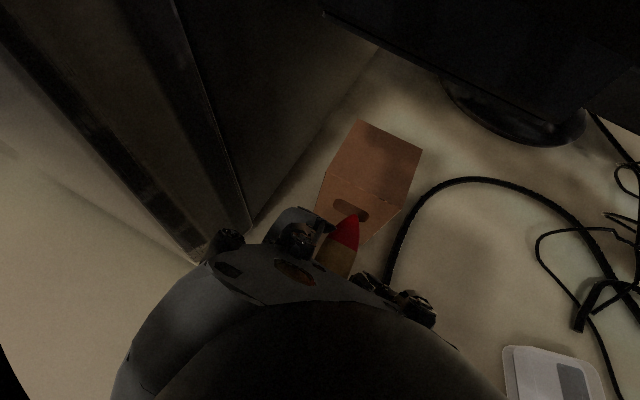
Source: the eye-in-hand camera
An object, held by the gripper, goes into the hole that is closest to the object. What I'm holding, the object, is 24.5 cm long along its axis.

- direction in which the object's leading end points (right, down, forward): [0.44, -0.81, 0.37]
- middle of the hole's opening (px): (350, 210)
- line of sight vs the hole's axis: 61°
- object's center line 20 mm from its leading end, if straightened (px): (344, 238)
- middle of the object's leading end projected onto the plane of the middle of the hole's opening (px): (360, 203)
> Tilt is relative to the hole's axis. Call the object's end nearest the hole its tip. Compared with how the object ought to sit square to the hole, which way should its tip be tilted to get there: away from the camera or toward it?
Away from the camera
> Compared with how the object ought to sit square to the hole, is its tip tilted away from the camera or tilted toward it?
Toward it
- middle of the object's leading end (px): (355, 214)
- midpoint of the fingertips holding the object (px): (327, 270)
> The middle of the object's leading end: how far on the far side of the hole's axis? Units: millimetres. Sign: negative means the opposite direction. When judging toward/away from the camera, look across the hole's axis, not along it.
-15.8
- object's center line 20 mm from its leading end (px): (343, 239)
